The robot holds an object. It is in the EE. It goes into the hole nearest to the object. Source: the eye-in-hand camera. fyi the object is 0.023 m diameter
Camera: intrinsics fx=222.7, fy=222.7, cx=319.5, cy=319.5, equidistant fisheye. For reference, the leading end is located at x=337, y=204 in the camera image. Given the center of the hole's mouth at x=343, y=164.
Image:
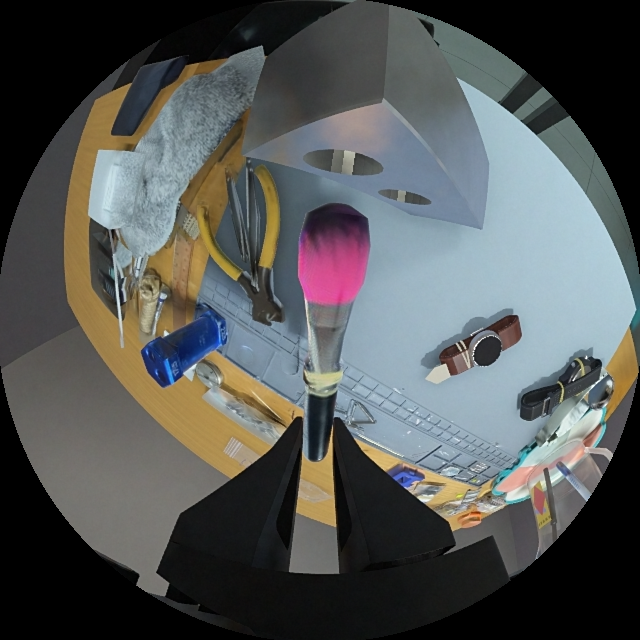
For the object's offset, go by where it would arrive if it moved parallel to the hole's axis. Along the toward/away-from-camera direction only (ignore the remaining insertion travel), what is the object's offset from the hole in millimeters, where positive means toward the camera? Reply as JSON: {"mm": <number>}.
{"mm": -4.6}
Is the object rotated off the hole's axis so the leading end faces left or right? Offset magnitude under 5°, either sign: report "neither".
neither
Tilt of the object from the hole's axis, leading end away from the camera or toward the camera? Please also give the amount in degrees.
away, 1°
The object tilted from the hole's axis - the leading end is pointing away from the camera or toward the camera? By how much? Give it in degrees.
away, 1°
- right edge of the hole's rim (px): x=383, y=171
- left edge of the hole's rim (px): x=302, y=159
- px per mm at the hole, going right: 3.4
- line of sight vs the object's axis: 82°
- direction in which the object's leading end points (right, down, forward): [0.07, -0.92, -0.37]
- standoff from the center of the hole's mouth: 12.7 mm
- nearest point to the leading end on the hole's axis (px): x=337, y=202
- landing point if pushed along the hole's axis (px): x=343, y=168
